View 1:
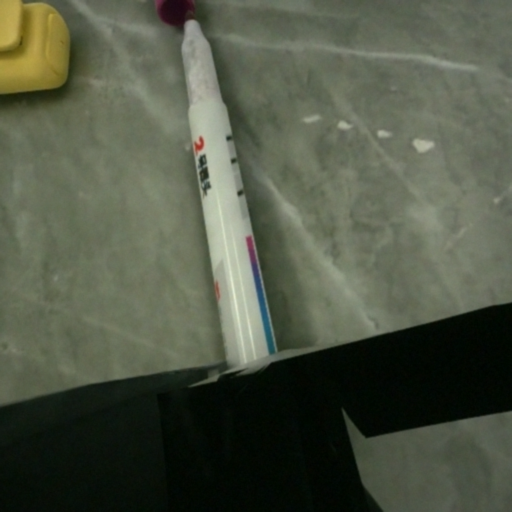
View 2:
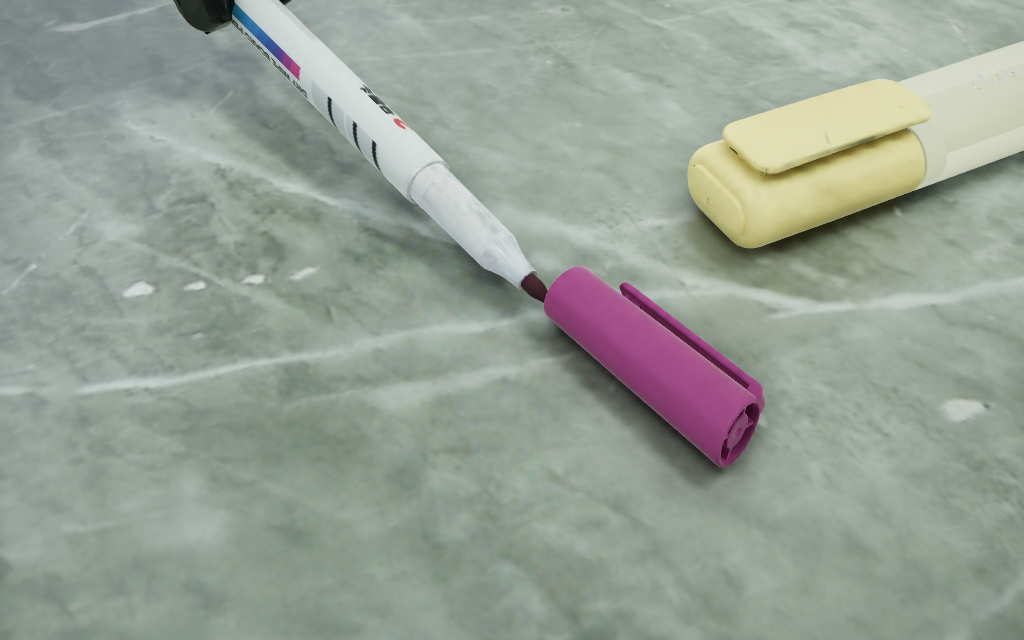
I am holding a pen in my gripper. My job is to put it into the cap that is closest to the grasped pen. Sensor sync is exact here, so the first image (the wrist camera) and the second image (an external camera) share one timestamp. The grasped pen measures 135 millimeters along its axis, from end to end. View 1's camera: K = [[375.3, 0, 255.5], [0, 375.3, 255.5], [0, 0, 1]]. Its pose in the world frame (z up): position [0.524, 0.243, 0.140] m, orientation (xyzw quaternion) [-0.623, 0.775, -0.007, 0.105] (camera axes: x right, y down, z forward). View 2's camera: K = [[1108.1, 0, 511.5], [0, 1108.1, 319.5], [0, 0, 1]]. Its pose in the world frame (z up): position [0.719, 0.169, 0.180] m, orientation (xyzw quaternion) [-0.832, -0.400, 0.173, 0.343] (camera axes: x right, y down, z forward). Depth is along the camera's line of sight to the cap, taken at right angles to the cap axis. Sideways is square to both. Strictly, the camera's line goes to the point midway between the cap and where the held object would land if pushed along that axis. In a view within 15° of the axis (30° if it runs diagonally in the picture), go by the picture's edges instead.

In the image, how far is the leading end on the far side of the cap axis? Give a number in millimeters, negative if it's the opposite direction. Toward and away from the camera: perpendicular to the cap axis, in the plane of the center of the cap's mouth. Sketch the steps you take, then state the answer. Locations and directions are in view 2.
View 2: leading end at (548, 300), cap at (567, 292)
View 1: leading end at (189, 12), cap at (176, 11)
Let g be the gap along the axis, d the offset away from view 2's camera, and s the offset downward in view 2
s ≈ 3.2 mm
In view 2 it looks 1.6 mm out along the axis: 0.84 g - 0.55 d + 0.01 s = 1.6
In view 1 it looks 0.5 mm out along the axis: 0.72 g + 0.64 d + 0.27 s = 0.5
Solving: g = 0.9 mm, d = -1.5 mm
Final answer: -1.5
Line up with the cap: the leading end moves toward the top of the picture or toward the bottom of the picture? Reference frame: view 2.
Up
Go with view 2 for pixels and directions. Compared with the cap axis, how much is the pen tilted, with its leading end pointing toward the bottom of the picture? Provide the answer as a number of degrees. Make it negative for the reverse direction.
+4
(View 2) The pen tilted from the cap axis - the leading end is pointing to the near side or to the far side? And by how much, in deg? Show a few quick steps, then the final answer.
Leading end at (548, 300)
50 mm back along its center line: (382, 137)
If it were straight, that would be at (387, 165)
The difference has a component of 23.2 px to the near side
At about 3.67 px/mm, that's 23.2 / 3.67 = 6.3 mm
Its rear end leans asin(6.3 / 50) = 7° that way, so its leading end points to the far side
Final answer: Far side, 7°
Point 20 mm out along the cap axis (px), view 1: (188, 73)
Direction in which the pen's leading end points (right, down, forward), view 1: [-0.19, -0.93, 0.31]
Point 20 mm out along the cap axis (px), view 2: (496, 234)
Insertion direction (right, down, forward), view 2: [0.62, 0.54, -0.56]
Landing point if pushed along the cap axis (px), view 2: (551, 303)
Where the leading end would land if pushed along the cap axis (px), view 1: (188, 9)
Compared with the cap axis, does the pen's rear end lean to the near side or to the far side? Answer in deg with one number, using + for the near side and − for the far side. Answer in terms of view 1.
+8
